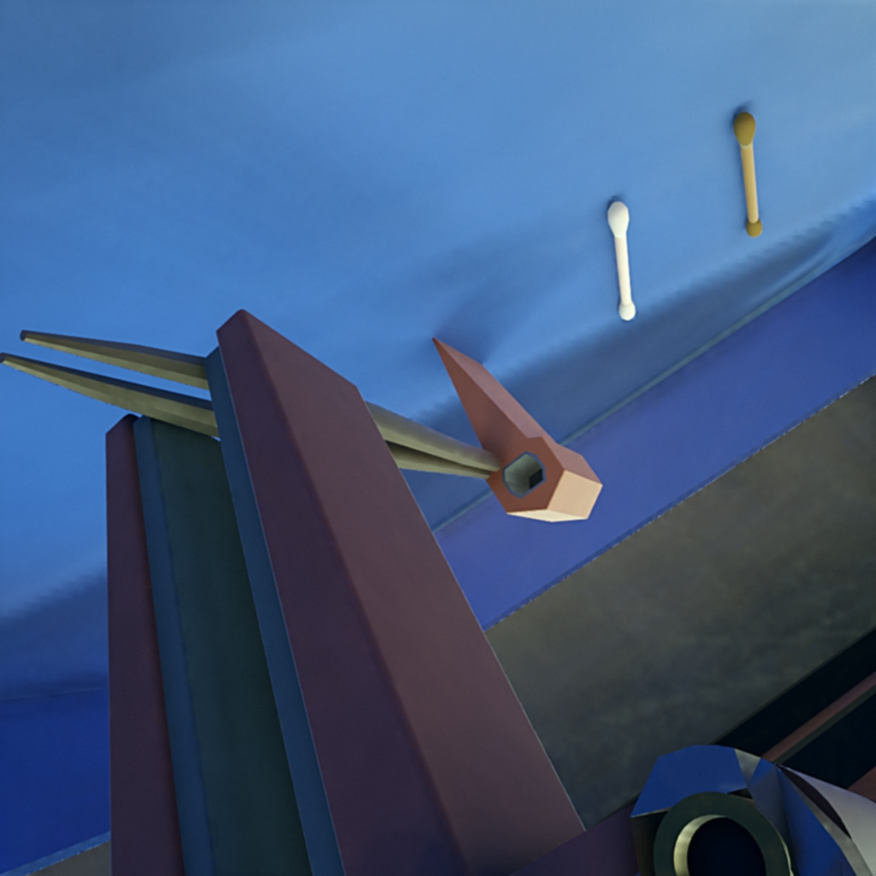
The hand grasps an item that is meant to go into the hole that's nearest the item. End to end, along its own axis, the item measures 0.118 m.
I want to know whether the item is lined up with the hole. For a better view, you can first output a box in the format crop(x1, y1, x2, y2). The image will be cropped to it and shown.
crop(400, 400, 570, 570)
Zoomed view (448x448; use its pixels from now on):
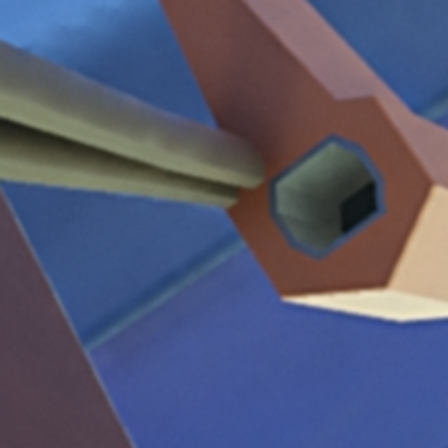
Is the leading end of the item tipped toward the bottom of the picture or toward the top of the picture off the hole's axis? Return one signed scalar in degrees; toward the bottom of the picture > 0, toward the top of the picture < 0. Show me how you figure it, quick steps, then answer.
Leading end at (231, 171)
30 mm back along its center line: (80, 134)
If it were straight, that would be at (79, 123)
The difference has a component of 9.8 px toward the bottom of the picture
At about 13.9 px/mm, that's 9.8 / 13.9 = 0.7 mm
Its tail end leans asin(0.7 / 30) = 1° that way, so its leading end points toward the top of the picture
So: -1
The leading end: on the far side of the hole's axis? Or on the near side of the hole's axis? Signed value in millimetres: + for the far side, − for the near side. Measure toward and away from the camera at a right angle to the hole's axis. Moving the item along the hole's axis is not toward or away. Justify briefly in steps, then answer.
Leading end at (231, 171), hole at (326, 196)
Gap along the axis ≈ 1.6 mm
Pushed straight in, it lands at (238, 173)
Its miss has a component of 91.1 px to the far side
Scale that way ≈ 11.09 px/mm
Offset = 91.1 / 11.09 = 8.2 mm
So: +8.2
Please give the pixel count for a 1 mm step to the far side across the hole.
11.3
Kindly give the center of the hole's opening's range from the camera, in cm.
17.7 cm
